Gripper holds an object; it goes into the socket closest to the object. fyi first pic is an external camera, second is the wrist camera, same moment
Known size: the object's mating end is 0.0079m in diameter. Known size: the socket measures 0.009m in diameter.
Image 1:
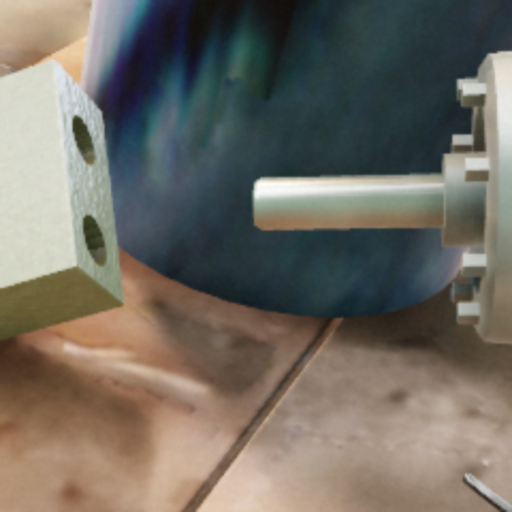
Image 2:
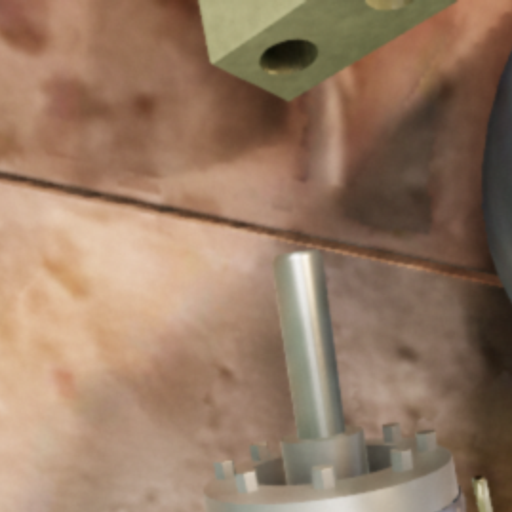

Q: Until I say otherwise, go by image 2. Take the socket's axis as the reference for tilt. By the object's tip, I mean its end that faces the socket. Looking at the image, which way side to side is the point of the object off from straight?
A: Right

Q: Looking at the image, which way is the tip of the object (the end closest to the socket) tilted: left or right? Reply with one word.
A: right

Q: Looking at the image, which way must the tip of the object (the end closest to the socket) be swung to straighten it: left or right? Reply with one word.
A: left

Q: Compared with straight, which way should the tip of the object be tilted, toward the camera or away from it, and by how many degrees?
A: Away from the camera, 16°

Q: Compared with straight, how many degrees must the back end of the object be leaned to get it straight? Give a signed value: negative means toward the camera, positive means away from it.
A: -16°

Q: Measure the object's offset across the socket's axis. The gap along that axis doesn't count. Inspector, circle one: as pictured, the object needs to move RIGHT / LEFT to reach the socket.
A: Right
